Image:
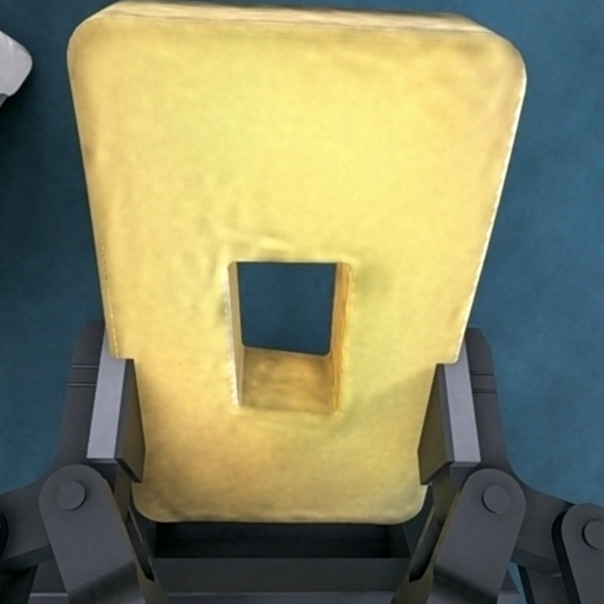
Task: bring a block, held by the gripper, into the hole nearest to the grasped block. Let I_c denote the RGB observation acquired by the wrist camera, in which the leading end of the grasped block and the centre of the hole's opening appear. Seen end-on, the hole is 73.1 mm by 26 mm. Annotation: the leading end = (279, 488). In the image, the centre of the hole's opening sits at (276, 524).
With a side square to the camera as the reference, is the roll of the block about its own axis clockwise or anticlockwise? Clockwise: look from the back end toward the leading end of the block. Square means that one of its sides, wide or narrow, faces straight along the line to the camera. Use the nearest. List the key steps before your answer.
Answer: Across its leading end, its midline runs from (157, 488) to (398, 489)
Square to the camera, that would run from (158, 484) to (399, 493)
So it's rolled about 2° anticlockwise
So: Anticlockwise
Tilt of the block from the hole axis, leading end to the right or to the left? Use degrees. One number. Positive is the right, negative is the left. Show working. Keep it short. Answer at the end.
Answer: Leading end at (279, 488)
50 mm back along its center line: (285, 336)
If it were straight, that would be at (288, 319)
The difference has a component of 1.7 px to the left
At about 4.36 px/mm, that's 1.7 / 4.36 = 0.4 mm
Its back end leans asin(0.4 / 50) = 0° that way
So: 0
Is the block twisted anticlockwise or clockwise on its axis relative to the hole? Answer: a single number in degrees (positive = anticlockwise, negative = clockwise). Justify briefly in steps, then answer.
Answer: Across its leading end, its midline runs from (157, 488) to (398, 489)
Matched to the hole, that would run from (157, 489) to (397, 488)
So it's rolled about 1° clockwise
So: -1
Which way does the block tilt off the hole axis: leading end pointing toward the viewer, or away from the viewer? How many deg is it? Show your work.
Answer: If it were straight, the block would be seen about 51° from end-on
It's seen about 42° from end-on
Its back end leans 51 - 42 = 9° toward the viewer, so its leading end points away from the viewer
So: 9° away
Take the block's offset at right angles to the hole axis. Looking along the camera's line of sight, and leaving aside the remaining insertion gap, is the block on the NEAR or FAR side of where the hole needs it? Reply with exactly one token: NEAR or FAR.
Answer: NEAR
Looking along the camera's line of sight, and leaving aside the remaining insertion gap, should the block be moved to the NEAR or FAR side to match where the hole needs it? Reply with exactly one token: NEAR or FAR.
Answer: FAR
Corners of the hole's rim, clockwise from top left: (154, 493), (392, 495), (411, 558), (140, 558)
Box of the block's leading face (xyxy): [150, 454, 406, 527]
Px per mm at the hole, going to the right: 3.5
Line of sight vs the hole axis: 48°
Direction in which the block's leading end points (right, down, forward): [-0.04, 0.82, 0.57]
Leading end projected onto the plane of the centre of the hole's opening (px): (276, 535)
